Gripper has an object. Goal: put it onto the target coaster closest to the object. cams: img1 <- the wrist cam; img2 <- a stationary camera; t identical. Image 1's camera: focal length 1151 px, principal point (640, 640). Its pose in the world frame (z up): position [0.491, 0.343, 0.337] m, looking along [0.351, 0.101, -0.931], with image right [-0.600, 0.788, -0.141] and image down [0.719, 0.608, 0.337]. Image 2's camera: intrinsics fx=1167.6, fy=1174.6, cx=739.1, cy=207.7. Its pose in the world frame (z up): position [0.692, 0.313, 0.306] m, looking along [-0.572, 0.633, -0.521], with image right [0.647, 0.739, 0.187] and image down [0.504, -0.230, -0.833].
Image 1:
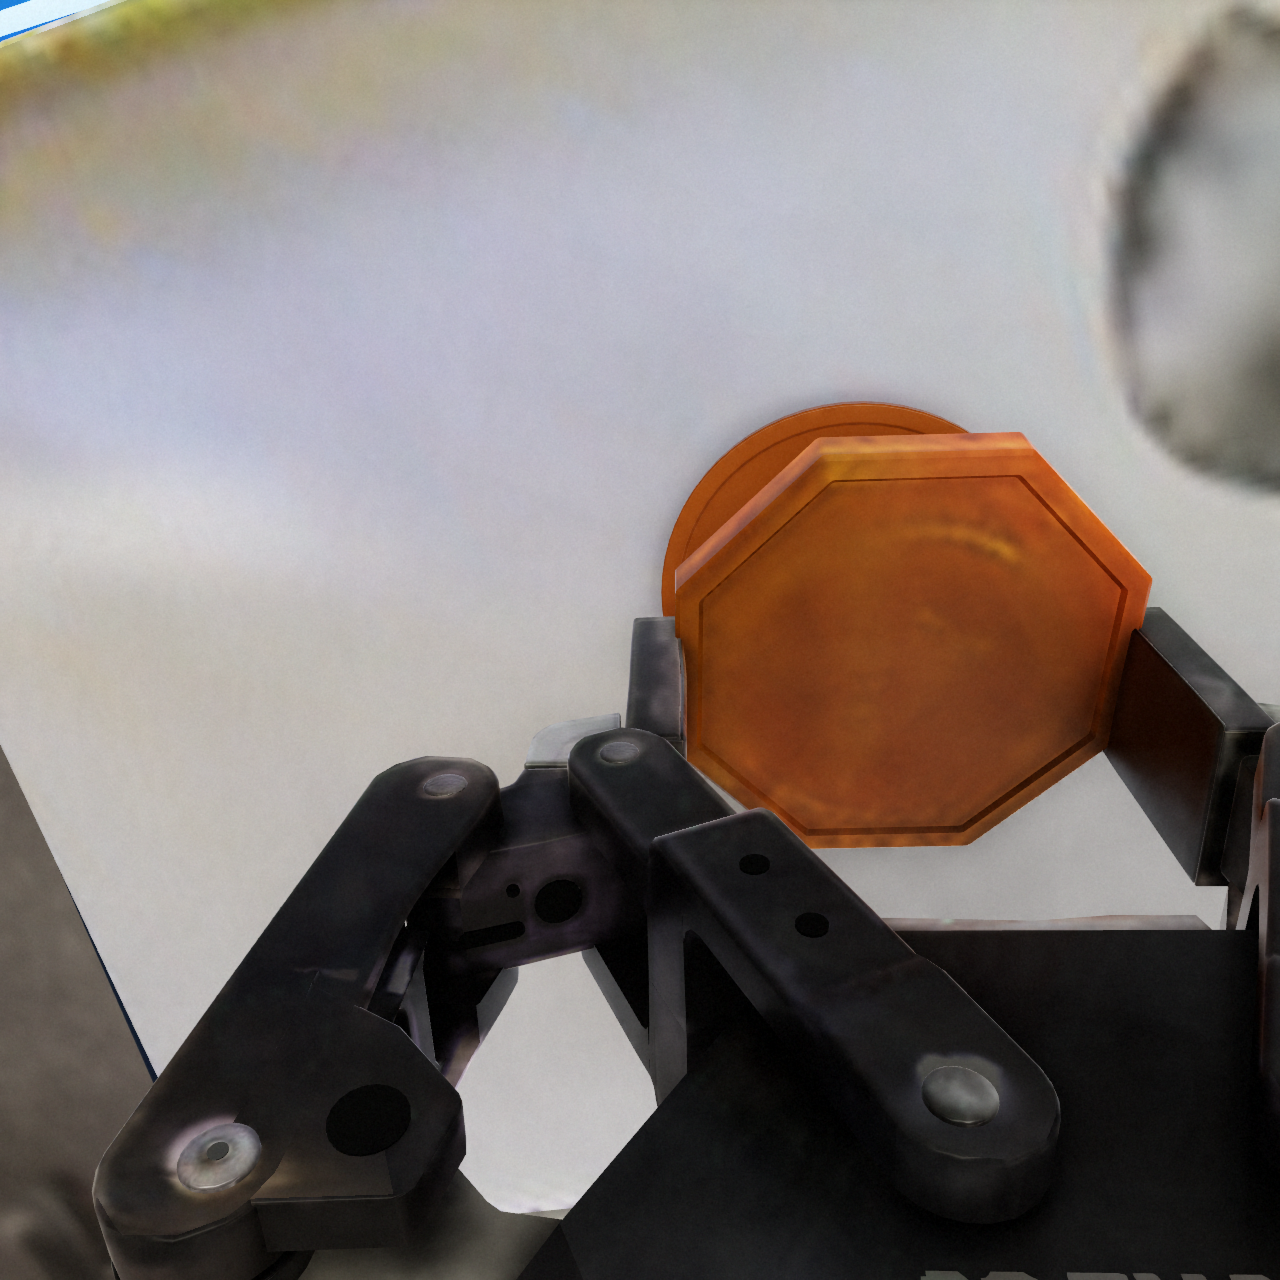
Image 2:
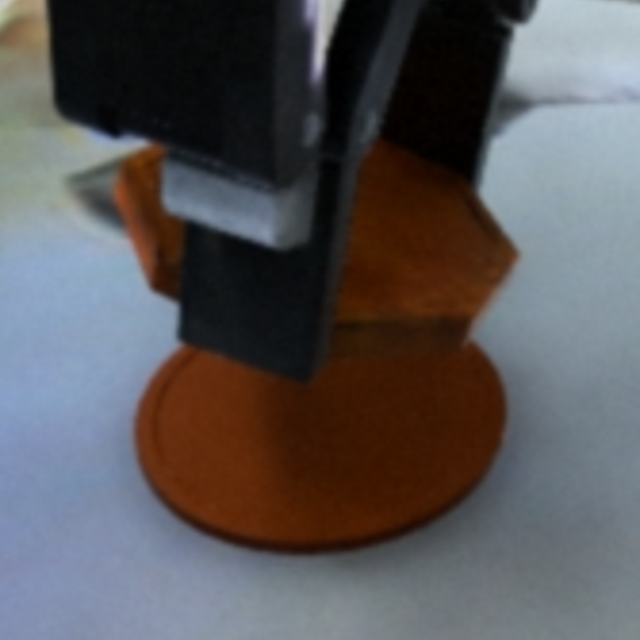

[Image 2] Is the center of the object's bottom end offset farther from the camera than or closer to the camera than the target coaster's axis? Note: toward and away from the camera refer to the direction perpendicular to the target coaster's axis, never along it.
Farther
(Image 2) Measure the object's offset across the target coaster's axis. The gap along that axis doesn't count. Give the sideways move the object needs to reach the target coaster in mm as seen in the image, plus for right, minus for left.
+2 mm
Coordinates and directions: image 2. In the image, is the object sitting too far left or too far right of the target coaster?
Left
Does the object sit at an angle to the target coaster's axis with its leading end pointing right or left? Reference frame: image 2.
Left
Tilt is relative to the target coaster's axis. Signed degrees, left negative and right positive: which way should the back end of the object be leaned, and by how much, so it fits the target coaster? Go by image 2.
-12.9°
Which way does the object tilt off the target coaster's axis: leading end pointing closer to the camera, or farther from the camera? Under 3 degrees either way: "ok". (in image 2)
ok
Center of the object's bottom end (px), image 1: (894, 644)
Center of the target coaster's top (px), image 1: (853, 599)
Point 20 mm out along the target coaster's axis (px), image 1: (857, 638)
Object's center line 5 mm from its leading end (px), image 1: (900, 663)
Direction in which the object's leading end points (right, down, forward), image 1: [0.02, -0.51, 0.86]
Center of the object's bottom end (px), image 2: (323, 242)
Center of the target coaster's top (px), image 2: (331, 403)
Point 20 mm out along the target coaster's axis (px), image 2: (331, 321)
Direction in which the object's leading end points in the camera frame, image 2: [-0.39, 0.82, 0.42]
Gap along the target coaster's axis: 33 mm
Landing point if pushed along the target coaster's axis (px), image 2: (322, 383)
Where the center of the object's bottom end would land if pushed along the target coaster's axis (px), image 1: (881, 578)
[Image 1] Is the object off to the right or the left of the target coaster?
It's off to the right.
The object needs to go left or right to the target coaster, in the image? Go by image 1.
Left
